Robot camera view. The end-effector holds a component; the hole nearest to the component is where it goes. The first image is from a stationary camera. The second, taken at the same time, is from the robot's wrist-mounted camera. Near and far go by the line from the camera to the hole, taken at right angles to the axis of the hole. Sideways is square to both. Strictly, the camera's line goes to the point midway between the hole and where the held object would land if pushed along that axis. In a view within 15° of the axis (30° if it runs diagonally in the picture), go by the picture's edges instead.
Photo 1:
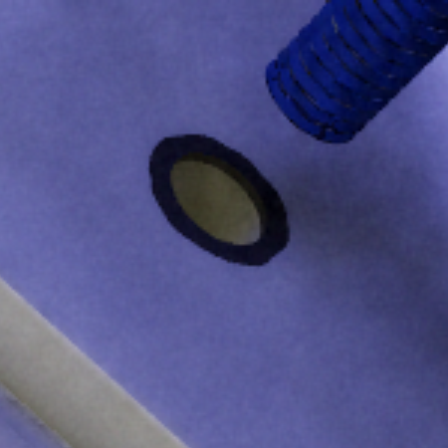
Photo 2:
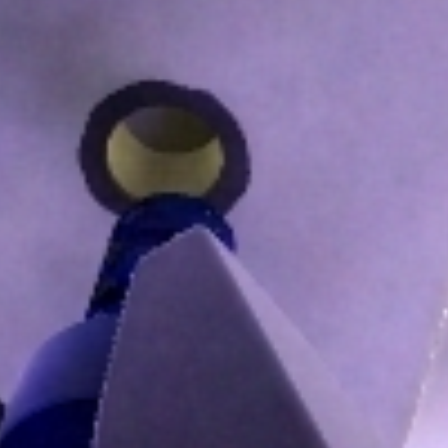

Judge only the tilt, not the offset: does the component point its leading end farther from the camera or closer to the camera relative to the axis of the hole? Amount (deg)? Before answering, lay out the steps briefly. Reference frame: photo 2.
Leading end at (173, 246)
10 mm back along its center line: (156, 320)
If it were straight, that would be at (161, 329)
The difference has a component of 7.9 px closer to the camera
At about 13.99 px/mm, that's 7.9 / 13.99 = 0.6 mm
Its back end leans asin(0.6 / 10) = 3° that way, so its leading end points farther from the camera
=> 3 degrees farther
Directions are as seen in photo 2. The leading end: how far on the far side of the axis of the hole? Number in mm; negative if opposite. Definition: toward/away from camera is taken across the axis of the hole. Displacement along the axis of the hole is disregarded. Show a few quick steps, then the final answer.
Photo 2: leading end at (173, 246), hole at (164, 159)
Photo 1: leading end at (310, 101), hole at (219, 198)
Let g be the gap along the axis, d the offset away from photo 2's camera, and s the offset to the right in photo 2
s ≈ 1.6 mm
In photo 2 it looks 5.5 mm out along the axis: 0.45 g + 0.89 d - 0.02 s = 5.5
In photo 1 it looks 9.8 mm out along the axis: 0.8 g + 0.03 d - 0.59 s = 9.8
Solving: g = 13.5 mm, d = -0.6 mm
=> -0.6
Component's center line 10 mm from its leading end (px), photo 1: (395, 15)
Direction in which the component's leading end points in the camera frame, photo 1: [-0.62, 0.47, 0.63]
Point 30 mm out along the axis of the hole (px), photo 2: (121, 397)
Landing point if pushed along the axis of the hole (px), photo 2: (186, 157)
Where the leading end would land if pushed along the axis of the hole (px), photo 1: (215, 211)
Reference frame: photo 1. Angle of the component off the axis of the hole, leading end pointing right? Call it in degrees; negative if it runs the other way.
-3
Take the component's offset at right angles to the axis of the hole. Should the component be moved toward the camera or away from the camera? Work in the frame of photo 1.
away from the camera
